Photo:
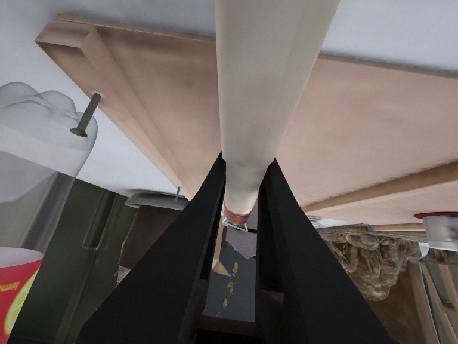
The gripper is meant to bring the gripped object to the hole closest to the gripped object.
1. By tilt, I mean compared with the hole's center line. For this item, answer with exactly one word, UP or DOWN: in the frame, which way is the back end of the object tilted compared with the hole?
UP
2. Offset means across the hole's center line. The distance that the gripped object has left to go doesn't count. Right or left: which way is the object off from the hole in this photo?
It's off to the left.
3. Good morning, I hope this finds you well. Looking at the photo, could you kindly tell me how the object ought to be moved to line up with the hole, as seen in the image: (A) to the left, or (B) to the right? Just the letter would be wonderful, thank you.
B
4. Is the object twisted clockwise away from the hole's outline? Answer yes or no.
Yes
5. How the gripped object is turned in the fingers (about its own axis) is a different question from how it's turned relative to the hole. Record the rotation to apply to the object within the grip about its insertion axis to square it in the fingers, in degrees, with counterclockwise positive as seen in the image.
+14°
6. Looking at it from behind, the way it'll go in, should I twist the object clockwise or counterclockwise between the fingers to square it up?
counterclockwise
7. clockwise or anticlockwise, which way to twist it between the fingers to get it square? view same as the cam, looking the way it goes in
anticlockwise
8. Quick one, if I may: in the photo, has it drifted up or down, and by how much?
Up, 4.3 mm
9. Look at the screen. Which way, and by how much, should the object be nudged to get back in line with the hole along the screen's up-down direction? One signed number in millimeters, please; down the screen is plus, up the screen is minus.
+4.3 mm
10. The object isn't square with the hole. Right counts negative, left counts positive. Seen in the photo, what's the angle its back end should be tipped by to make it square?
-2°
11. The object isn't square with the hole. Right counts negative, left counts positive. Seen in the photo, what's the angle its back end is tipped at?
2°
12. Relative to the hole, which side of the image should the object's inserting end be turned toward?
Left
